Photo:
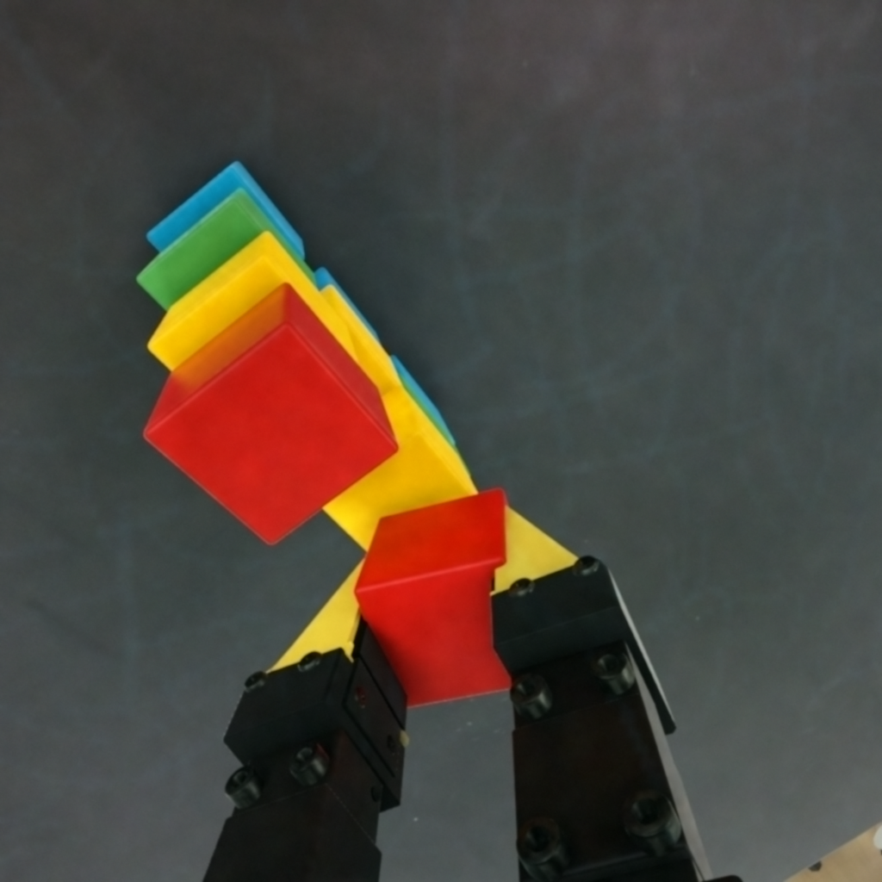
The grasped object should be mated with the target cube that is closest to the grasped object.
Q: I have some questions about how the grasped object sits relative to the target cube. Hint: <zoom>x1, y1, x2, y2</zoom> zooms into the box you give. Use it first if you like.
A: <zoom>240, 370, 590, 720</zoom>
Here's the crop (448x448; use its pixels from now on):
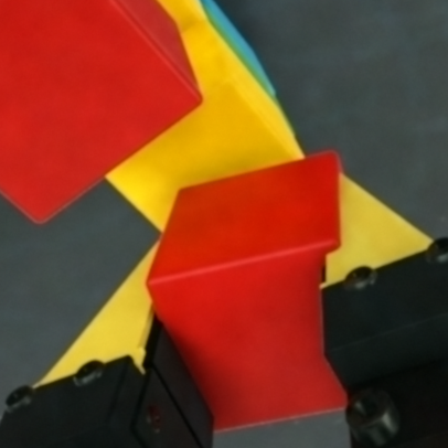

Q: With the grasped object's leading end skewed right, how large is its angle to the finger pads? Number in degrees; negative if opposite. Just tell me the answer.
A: 0

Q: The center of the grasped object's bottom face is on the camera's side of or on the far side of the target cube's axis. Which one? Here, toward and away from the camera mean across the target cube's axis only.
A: far side

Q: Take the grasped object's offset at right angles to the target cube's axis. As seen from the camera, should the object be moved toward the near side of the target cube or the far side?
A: near

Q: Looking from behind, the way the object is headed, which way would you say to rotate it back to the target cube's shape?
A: Counterclockwise.

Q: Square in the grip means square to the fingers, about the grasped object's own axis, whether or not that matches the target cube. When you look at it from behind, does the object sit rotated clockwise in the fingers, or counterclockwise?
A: clockwise

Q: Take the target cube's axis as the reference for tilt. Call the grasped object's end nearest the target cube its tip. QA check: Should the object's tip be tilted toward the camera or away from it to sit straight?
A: The tip should be tilted 11° toward the camera.

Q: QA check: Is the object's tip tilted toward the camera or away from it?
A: The tip is tilted 11° away from the camera.

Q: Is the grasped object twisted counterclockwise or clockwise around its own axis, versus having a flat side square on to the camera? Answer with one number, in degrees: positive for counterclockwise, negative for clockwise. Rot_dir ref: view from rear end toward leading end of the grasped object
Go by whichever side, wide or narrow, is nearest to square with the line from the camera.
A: 22
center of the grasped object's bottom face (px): (278, 237)
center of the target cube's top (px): (212, 176)
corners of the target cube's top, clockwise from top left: (97, 172), (231, 75), (318, 180), (195, 267)
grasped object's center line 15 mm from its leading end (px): (273, 285)
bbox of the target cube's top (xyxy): [97, 75, 318, 267]
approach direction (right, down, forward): [-0.22, -0.44, 0.87]

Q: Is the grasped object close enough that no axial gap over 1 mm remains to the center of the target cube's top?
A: no
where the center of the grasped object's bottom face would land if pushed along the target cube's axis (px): (265, 204)
